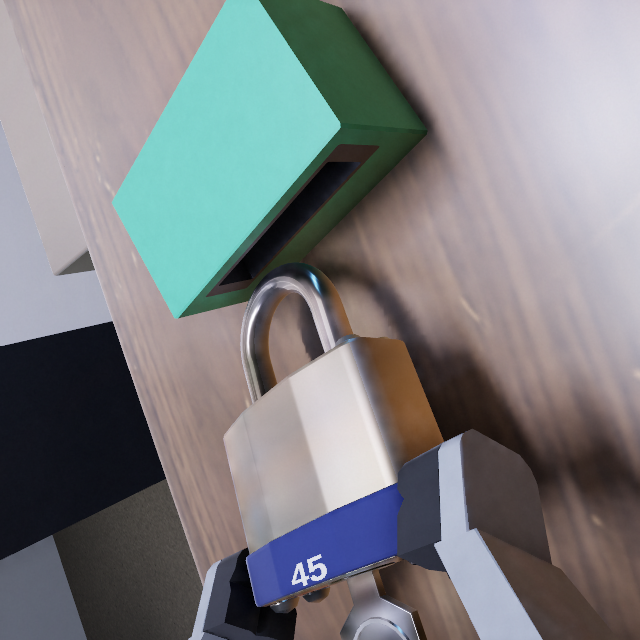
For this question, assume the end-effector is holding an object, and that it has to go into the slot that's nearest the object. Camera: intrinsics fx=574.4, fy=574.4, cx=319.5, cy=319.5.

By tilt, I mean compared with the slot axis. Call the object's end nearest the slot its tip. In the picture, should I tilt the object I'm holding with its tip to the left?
Yes

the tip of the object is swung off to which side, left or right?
right

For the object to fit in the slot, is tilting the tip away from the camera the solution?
No

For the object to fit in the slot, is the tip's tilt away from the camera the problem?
Yes

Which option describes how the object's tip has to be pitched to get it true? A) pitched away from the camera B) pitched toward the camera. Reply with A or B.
B

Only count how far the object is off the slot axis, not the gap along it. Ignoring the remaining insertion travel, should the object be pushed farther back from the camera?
No.

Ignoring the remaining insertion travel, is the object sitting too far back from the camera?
Yes.

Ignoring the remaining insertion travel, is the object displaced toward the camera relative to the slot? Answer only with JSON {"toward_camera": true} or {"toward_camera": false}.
{"toward_camera": false}

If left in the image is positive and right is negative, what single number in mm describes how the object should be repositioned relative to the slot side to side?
-9 mm

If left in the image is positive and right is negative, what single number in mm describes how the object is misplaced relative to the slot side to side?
+9 mm
